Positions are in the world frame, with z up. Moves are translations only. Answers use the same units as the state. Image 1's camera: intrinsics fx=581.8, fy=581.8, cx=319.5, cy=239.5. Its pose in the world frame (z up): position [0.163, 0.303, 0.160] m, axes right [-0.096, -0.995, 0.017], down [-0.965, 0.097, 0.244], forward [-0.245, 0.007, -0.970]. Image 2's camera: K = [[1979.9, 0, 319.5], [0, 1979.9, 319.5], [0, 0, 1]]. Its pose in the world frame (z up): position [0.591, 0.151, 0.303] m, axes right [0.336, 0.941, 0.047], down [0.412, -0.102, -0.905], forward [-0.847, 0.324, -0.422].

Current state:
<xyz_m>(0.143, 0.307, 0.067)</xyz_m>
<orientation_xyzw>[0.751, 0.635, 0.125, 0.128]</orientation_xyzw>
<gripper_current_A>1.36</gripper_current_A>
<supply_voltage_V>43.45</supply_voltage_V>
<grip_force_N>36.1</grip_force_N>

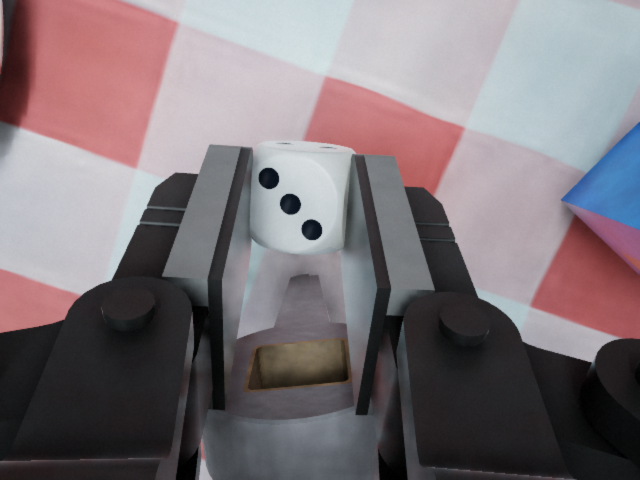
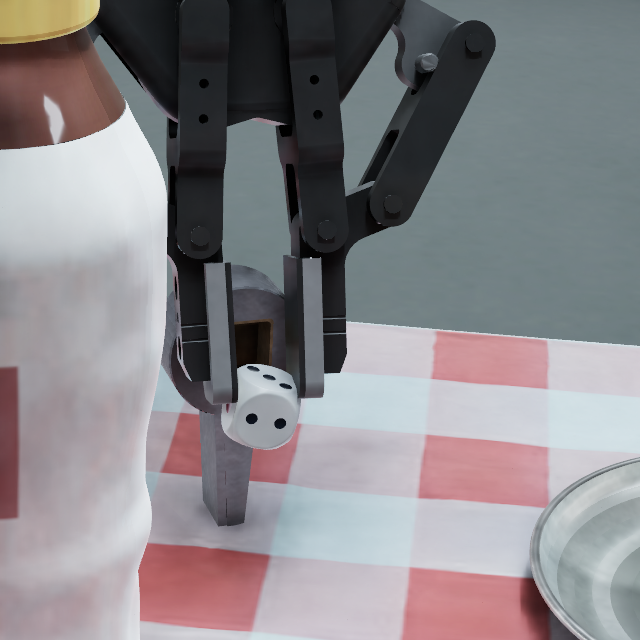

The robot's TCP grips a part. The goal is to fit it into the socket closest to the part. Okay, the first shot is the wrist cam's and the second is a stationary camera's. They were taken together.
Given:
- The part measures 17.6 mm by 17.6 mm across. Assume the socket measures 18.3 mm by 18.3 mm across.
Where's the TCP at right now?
(0.143, 0.307, 0.067)

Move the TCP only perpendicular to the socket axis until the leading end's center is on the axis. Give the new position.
(0.143, 0.310, 0.067)

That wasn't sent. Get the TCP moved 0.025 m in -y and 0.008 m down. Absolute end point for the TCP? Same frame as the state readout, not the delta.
(0.143, 0.282, 0.059)
